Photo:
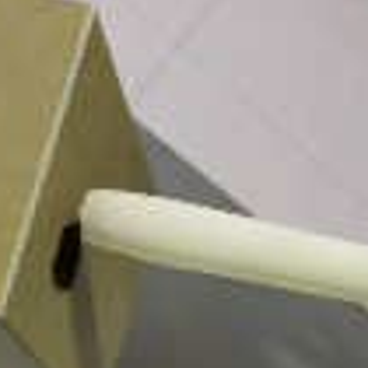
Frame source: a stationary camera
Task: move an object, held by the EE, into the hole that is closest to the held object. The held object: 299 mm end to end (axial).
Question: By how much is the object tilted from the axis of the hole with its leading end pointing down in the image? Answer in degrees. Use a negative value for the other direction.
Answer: +0.2
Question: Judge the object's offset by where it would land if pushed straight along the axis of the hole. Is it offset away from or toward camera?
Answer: Toward
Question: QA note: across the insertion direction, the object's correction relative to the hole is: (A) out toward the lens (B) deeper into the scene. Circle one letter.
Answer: B
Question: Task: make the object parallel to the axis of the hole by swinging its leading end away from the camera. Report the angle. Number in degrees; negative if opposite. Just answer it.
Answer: -0.8
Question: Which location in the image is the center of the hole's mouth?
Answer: (67, 260)
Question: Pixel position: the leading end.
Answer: (78, 212)
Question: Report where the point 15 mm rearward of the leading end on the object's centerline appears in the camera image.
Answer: (224, 244)
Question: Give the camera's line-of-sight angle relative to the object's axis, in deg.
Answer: 72.6°
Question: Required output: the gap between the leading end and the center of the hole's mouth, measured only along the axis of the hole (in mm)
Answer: 1 mm
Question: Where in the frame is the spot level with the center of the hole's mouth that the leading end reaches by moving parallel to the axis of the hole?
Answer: (69, 210)
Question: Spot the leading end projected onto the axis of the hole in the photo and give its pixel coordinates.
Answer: (76, 262)
